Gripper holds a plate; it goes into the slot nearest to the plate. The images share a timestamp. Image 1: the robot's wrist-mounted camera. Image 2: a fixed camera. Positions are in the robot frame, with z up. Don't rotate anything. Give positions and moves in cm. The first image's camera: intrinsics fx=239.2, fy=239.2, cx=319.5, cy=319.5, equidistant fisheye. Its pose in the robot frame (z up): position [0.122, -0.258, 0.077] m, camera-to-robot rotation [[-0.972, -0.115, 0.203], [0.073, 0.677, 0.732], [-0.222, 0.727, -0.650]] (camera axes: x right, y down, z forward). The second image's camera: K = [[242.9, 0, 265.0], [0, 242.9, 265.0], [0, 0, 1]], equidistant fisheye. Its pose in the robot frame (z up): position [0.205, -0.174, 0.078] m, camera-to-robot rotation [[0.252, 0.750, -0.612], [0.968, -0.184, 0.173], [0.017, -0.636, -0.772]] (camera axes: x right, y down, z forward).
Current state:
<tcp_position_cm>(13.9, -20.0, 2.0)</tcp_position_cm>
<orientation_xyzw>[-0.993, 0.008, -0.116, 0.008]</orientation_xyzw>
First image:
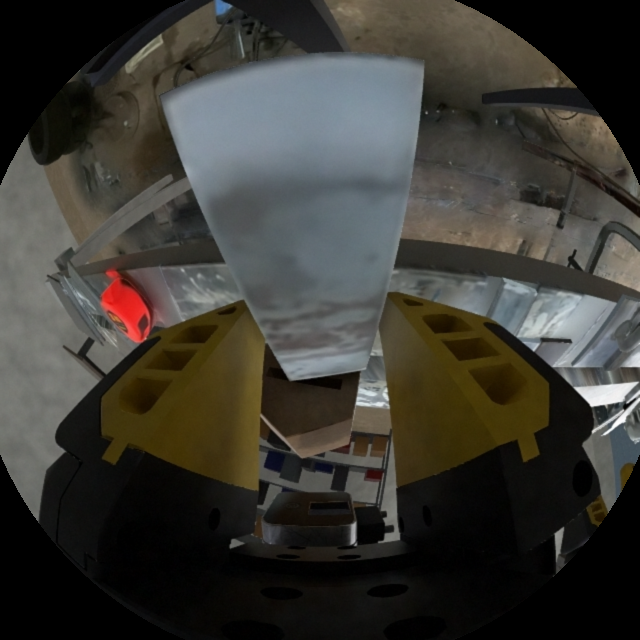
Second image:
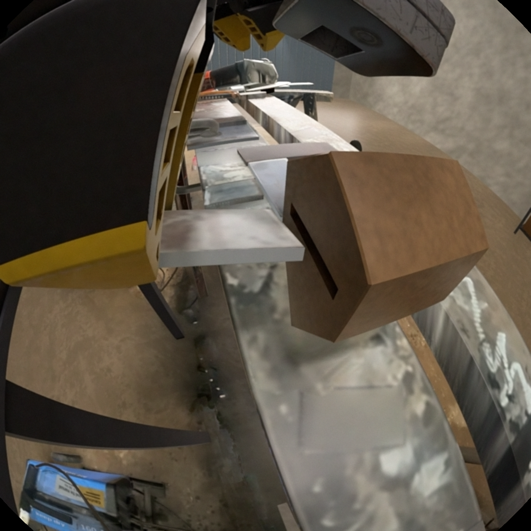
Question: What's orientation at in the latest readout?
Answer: [-0.993, 0.008, -0.116, 0.008]
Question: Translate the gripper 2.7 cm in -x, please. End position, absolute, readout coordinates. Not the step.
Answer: (11.2, -20.0, 2.0)
